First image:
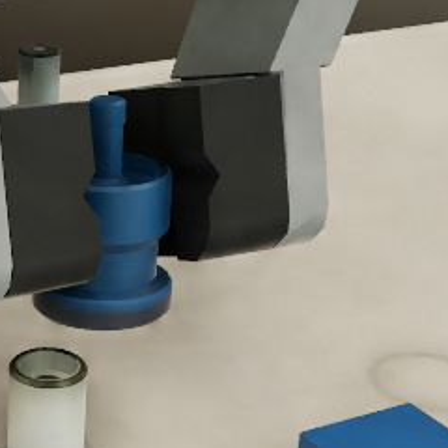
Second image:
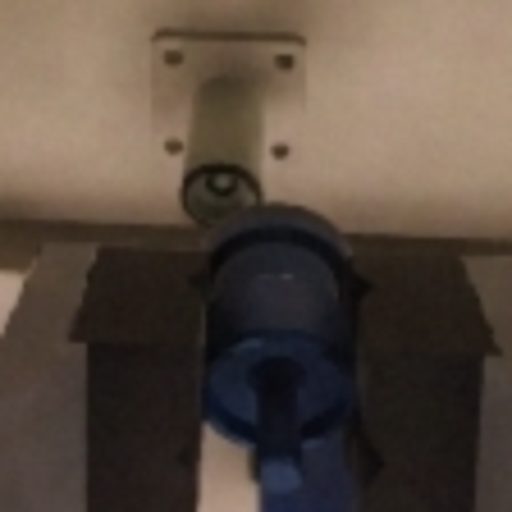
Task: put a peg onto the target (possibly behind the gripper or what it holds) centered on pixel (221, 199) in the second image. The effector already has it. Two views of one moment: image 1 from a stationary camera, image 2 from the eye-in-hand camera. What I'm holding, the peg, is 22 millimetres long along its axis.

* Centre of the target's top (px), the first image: (48, 364)
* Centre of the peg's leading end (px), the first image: (101, 305)
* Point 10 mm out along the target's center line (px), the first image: (50, 279)
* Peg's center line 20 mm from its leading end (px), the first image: (105, 118)
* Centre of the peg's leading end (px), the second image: (274, 261)
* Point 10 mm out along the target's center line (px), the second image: (215, 277)
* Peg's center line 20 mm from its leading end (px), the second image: (278, 451)
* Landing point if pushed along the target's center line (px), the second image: (274, 211)
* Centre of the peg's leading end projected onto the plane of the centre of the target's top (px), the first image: (98, 359)

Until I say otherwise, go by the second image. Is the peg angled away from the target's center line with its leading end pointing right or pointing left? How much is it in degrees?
Left, 0.9 degrees

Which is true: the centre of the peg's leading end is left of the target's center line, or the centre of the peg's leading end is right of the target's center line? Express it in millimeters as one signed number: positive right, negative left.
5.4

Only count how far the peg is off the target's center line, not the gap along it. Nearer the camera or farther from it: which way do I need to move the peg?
Nearer the camera.

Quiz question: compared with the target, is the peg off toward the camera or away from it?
Away from it

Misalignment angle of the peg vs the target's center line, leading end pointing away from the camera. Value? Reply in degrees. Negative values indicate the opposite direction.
4.1

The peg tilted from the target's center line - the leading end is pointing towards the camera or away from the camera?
Away

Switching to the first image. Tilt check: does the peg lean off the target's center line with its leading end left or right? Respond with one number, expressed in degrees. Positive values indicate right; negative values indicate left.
1.2

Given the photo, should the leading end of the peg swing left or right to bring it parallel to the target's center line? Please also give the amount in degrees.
Left, 1.2 degrees
